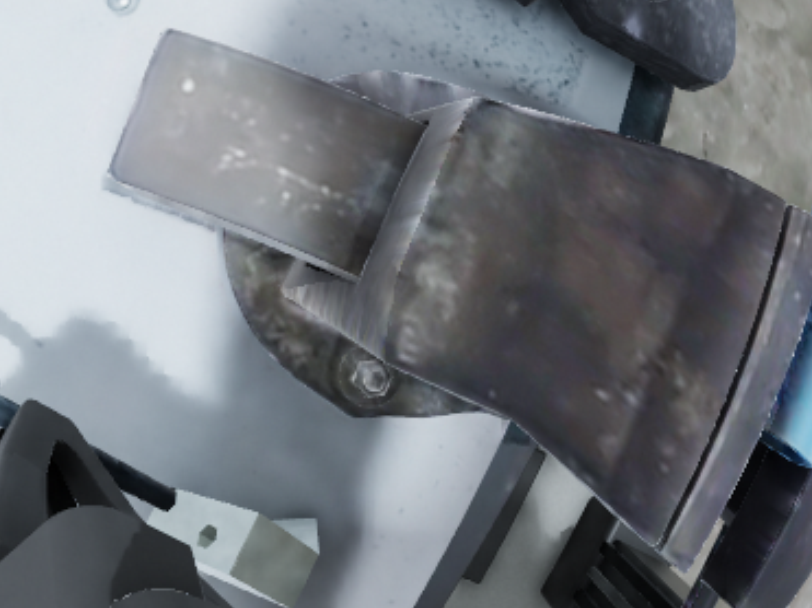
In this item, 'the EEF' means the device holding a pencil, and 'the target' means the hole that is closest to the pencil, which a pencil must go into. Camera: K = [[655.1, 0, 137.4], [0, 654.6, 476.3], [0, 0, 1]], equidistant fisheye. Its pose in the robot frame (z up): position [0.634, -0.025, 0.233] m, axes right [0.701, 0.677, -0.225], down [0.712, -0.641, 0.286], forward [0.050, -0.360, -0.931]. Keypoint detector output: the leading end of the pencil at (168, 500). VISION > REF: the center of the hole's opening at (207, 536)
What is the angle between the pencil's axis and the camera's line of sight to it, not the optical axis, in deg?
50
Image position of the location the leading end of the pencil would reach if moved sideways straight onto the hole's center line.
(160, 508)
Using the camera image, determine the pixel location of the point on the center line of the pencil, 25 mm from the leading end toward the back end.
(104, 466)
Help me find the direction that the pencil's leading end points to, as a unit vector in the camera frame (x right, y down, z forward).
[0.71, 0.38, 0.59]
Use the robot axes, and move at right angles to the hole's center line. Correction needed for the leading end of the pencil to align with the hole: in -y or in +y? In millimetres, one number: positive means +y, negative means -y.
-3.3
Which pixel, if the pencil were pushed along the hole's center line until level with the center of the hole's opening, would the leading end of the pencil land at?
(214, 529)
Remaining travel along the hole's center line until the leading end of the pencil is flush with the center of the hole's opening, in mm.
20.9 mm
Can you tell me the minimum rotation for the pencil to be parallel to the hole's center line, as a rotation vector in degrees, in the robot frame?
[-1, -4, -1]
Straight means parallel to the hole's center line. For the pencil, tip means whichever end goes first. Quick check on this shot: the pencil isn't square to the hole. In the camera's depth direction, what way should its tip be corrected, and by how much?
Toward the camera, 3°
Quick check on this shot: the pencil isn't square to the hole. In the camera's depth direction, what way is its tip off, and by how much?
Away from the camera, 3°
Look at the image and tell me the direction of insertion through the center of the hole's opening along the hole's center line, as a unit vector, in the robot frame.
[0.84, 0.00, -0.54]
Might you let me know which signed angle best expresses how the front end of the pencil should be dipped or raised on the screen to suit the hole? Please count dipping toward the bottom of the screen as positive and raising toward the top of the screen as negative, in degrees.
+3°
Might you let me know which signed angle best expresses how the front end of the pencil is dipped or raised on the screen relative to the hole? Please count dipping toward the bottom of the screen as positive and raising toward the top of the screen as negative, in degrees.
-3°
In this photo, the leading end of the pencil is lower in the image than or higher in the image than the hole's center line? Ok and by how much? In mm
3.0 mm higher
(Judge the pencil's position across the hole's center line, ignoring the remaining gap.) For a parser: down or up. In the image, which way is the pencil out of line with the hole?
up
